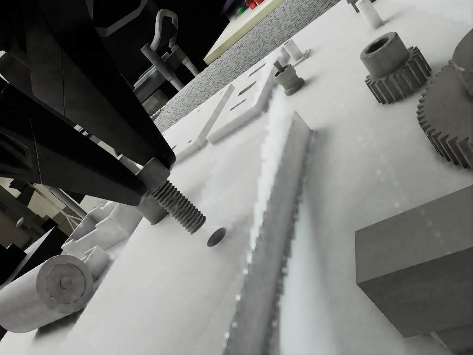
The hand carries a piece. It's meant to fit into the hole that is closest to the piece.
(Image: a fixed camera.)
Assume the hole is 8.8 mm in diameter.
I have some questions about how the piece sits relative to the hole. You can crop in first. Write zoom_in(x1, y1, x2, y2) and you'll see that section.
zoom_in(110, 160, 230, 280)
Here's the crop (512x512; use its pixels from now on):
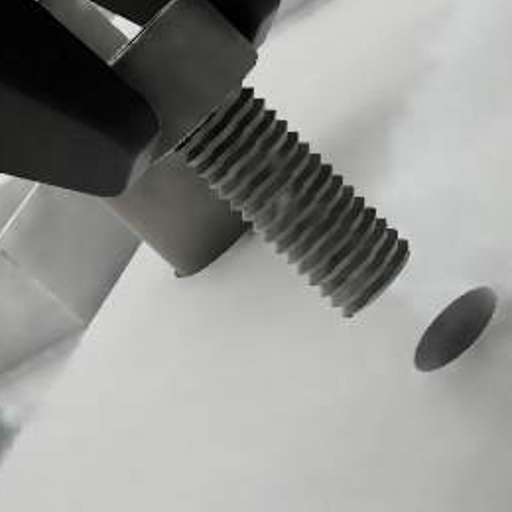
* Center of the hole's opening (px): (454, 327)
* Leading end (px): (378, 282)
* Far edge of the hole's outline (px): (439, 313)
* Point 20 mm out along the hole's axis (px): (290, 167)
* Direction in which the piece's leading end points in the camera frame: [0.68, 0.71, 0.20]
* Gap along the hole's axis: 7.2 mm
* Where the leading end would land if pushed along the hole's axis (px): (435, 337)
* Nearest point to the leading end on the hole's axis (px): (397, 271)
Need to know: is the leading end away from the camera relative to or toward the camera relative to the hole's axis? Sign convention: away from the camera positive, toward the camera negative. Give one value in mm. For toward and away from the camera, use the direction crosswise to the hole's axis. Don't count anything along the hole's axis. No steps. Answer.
1.4
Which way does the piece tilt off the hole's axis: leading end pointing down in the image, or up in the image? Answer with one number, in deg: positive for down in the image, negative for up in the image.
0
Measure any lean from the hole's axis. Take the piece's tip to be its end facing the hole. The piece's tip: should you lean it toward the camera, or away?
away
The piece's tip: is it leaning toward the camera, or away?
toward
